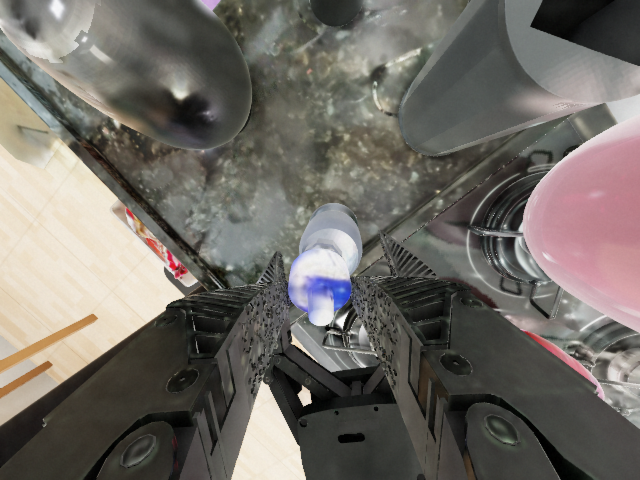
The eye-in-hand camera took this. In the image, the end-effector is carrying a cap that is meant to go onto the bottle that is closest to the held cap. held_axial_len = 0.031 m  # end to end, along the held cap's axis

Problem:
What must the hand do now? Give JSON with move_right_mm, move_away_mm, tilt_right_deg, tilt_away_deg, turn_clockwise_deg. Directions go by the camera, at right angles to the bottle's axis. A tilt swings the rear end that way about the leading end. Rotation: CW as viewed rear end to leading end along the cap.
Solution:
{"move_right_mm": 0.3, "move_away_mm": -0.3, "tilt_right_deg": -9, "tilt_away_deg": -11, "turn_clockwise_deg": 0}
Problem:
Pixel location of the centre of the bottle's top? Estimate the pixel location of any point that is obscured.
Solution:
(322, 262)
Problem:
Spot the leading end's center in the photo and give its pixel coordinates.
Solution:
(319, 273)
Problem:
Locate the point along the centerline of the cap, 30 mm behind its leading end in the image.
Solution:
(321, 315)
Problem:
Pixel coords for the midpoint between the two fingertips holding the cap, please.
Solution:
(319, 278)
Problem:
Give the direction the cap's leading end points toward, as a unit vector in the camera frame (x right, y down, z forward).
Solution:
[-0.03, -0.43, 0.90]
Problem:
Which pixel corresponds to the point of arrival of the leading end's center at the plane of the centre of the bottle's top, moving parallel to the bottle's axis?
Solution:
(321, 262)
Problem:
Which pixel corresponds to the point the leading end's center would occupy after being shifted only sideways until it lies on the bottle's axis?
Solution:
(319, 272)
